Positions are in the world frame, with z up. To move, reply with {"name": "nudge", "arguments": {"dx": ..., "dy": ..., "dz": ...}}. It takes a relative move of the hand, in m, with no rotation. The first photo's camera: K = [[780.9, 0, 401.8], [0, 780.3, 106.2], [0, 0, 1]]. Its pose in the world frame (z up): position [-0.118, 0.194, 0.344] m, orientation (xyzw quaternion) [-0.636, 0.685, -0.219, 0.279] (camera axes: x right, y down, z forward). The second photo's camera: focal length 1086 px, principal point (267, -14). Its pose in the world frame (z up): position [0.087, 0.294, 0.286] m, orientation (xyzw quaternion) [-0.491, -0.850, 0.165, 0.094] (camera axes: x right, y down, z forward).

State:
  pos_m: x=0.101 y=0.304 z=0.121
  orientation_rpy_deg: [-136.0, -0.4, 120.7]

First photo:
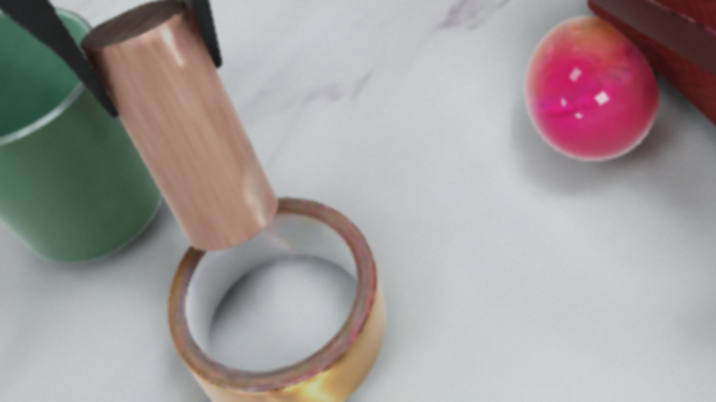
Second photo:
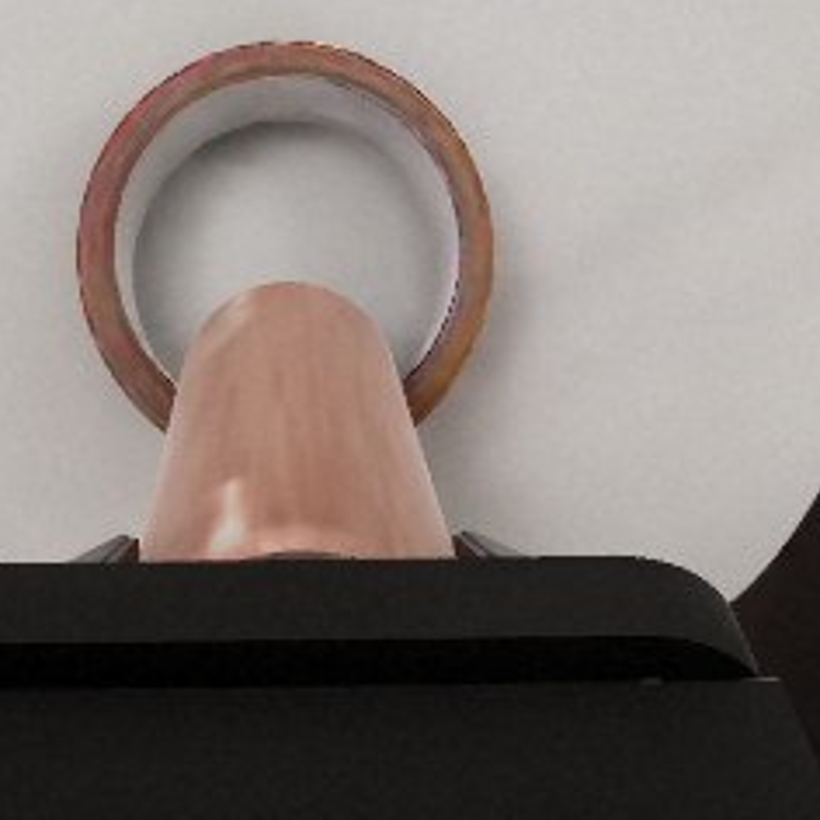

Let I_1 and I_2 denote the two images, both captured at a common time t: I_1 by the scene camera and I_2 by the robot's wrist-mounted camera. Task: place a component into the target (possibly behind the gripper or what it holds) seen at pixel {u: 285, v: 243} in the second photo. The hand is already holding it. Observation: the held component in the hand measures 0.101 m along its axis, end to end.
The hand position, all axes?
x=0.101 y=0.304 z=0.121
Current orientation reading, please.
[-136.0, -0.4, 120.7]
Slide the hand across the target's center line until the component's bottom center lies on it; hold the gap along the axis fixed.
{"name": "nudge", "arguments": {"dx": -0.026, "dy": -0.016, "dz": 0.000}}
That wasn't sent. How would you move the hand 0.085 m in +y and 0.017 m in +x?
{"name": "nudge", "arguments": {"dx": 0.017, "dy": 0.085, "dz": 0.000}}
